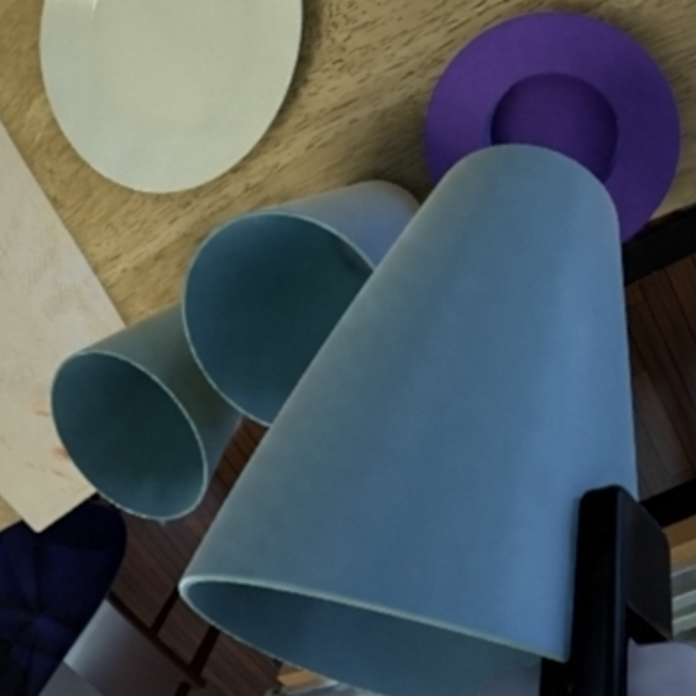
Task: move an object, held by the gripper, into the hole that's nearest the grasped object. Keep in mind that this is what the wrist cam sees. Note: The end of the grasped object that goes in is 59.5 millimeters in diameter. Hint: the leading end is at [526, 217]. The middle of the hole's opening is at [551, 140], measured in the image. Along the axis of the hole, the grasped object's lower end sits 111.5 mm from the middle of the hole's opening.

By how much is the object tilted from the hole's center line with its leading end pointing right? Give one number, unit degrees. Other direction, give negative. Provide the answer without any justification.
8

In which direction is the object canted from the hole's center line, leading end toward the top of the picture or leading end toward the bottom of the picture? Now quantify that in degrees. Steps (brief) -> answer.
Leading end at [526, 217]
50 mm back along its center line: [488, 351]
If it were straight, that would be at [509, 276]
The difference has a component of 83.0 px toward the bottom of the picture
At about 4.05 px/mm, that's 83.0 / 4.05 = 20.5 mm
Its back end leans asin(20.5 / 50) = 24° that way, so its leading end points toward the top of the picture
Answer: Up, 24 deg

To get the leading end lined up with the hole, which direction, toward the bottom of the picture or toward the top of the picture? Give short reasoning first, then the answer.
Leading end at [526, 217], hole at [551, 140]
Gap along the axis ≈ 111.5 mm
Pushed straight in, it lands at [546, 153]
Its miss has a component of 12.8 px toward the bottom of the picture
Scale that way ≈ 2.21 px/mm
Offset = 12.8 / 2.21 = 5.8 mm
Answer: Up

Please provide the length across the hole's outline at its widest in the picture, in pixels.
138 px

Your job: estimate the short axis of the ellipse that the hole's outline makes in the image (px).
134 px

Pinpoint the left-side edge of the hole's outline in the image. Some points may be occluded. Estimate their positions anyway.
[482, 142]

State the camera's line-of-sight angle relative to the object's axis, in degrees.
41 deg

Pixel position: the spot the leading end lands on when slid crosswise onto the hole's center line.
[534, 197]
